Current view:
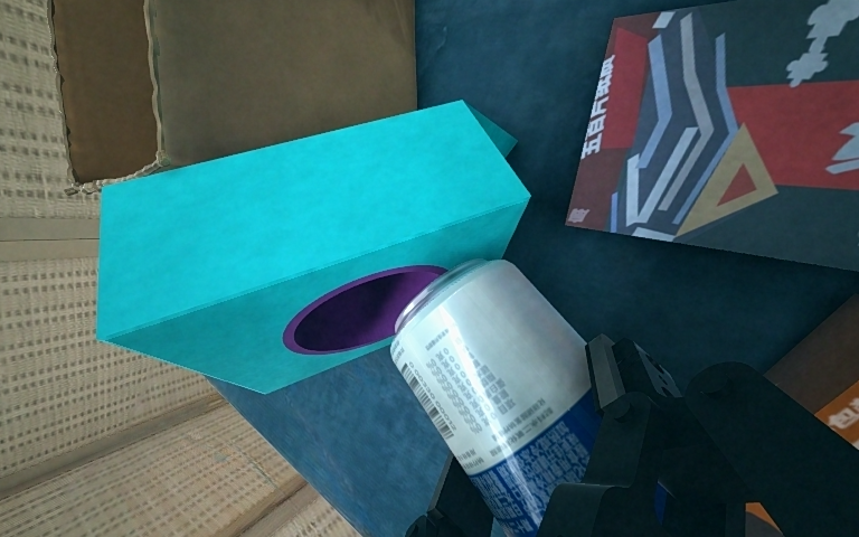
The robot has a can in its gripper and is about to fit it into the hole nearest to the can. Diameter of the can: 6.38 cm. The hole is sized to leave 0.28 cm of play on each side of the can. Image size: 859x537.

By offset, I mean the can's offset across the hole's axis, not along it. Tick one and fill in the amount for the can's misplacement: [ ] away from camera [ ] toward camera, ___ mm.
Toward camera, 5.1 mm

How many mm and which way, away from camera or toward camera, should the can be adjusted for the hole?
5.1 mm away from the camera.

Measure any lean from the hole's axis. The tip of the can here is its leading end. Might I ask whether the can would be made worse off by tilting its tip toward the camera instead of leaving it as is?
Yes

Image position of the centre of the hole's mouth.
(376, 315)

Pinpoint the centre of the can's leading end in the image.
(441, 296)

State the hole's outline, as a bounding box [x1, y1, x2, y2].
[293, 271, 446, 350]

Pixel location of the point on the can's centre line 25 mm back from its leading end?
(477, 343)

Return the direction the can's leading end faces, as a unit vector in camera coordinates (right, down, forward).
[-0.58, -0.73, 0.35]

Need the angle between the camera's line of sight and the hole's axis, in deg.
69

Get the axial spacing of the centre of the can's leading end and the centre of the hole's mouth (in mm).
5.7

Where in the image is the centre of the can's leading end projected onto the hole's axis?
(380, 327)

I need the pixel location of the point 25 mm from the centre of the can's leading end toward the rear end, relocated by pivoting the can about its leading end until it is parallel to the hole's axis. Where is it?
(466, 349)

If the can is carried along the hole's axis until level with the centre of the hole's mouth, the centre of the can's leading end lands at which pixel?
(436, 285)

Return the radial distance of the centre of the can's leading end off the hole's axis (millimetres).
29.9
